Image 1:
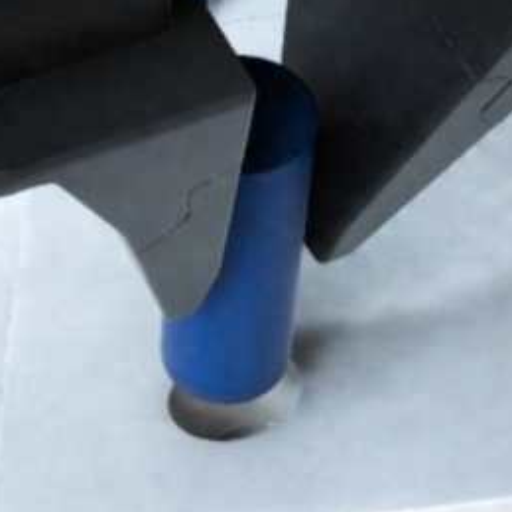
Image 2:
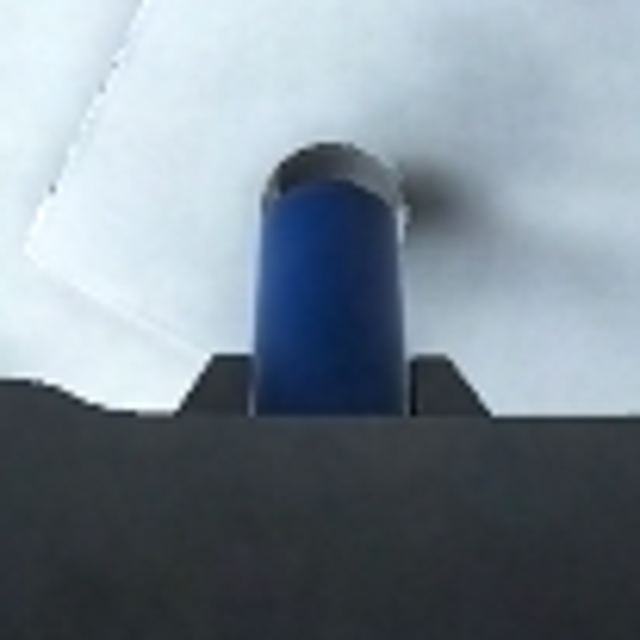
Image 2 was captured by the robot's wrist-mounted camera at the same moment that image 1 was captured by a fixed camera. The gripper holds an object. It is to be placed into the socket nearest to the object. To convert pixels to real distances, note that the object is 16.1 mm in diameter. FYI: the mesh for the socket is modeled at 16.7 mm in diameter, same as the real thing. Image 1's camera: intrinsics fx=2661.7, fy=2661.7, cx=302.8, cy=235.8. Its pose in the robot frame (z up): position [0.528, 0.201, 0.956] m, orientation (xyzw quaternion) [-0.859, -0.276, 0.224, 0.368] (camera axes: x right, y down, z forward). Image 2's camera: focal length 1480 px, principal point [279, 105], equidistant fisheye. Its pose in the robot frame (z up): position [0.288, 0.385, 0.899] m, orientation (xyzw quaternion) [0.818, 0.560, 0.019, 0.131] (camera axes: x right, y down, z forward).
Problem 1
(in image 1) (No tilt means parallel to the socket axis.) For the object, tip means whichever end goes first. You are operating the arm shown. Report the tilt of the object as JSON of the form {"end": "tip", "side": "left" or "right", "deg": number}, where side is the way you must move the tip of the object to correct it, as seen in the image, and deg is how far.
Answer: {"end": "tip", "side": "right", "deg": 10}

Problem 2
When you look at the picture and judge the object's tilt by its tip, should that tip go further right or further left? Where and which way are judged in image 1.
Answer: The tip should go further right.

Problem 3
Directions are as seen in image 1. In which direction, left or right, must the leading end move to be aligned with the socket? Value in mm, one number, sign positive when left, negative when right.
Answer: 0.2

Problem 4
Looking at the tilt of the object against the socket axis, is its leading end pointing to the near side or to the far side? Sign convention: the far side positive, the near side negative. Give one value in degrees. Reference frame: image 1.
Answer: 19

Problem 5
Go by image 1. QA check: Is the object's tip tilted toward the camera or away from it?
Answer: The tip is tilted 19° away from the camera.

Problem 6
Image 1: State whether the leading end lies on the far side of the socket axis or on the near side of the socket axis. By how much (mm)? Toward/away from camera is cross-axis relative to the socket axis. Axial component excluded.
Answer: Near side, 0.2 mm

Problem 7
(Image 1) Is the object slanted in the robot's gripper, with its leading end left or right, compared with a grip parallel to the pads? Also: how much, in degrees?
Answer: Right, 1°

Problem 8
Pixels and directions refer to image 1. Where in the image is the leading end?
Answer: [225, 350]

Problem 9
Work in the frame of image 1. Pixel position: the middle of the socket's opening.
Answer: [234, 391]

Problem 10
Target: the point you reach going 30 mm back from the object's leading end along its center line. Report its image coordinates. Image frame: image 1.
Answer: [235, 212]

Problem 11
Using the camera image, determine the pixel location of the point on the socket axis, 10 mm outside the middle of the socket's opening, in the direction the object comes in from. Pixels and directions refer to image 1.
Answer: [218, 333]

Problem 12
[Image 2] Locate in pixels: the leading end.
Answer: [329, 233]

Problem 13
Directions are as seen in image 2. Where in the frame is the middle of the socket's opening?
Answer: [332, 212]

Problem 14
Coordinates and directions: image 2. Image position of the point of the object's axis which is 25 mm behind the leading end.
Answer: [328, 392]

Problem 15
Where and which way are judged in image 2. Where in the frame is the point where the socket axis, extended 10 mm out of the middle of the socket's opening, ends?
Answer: [325, 239]

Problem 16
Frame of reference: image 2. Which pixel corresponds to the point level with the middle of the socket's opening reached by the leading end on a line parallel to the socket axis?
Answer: [334, 214]

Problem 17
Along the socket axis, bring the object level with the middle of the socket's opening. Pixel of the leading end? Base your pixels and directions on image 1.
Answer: [236, 392]

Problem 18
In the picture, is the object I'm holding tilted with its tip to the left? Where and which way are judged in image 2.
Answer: Yes

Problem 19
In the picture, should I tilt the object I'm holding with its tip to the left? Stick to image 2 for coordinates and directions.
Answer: No

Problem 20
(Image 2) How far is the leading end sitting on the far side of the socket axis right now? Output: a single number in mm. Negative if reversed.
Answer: 0.2
